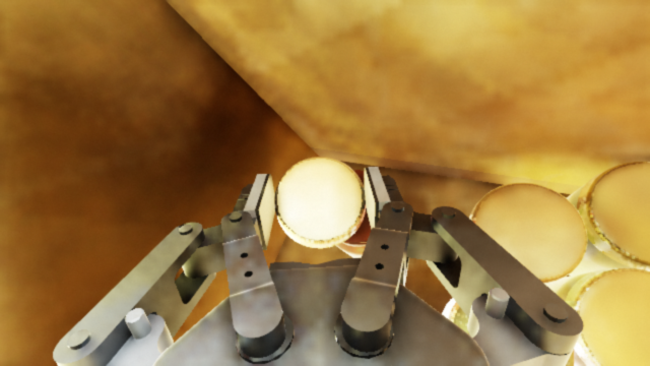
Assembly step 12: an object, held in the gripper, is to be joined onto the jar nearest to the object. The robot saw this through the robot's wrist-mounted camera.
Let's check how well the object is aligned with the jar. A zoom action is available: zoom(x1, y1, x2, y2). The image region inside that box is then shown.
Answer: zoom(230, 110, 430, 310)
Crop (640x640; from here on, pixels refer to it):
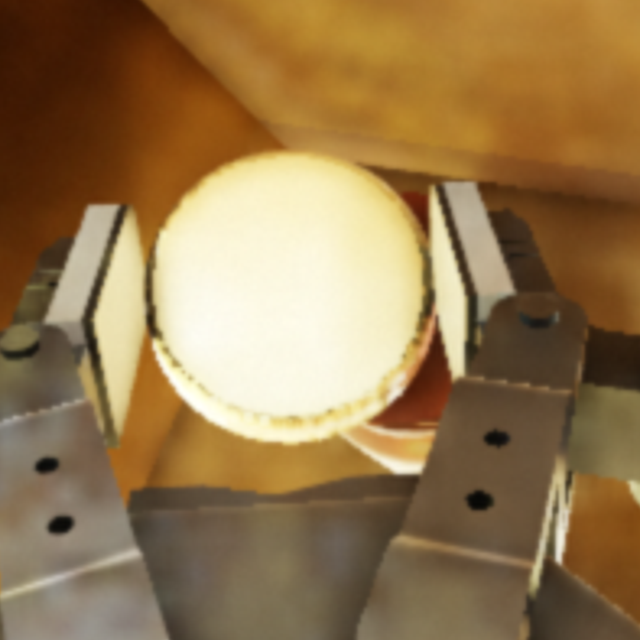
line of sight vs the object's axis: 17°
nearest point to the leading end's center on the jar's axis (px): [390, 289]
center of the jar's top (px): [399, 303]
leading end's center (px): [291, 298]
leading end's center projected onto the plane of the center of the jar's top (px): [304, 311]
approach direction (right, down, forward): [0.27, 0.34, 0.90]
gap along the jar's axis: 8.4 mm
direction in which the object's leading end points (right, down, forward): [0.04, 0.35, 0.93]
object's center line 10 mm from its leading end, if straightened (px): [274, 281]
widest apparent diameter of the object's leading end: 288 px
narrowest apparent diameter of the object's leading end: 274 px
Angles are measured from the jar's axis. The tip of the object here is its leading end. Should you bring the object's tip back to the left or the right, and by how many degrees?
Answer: The right, 14°
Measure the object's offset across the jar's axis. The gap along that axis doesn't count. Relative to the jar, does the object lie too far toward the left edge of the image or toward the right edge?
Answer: It lies too far toward the left edge.
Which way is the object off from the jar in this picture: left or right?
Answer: left
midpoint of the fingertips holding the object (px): [286, 255]
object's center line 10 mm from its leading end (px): [288, 281]
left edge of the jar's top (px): [284, 312]
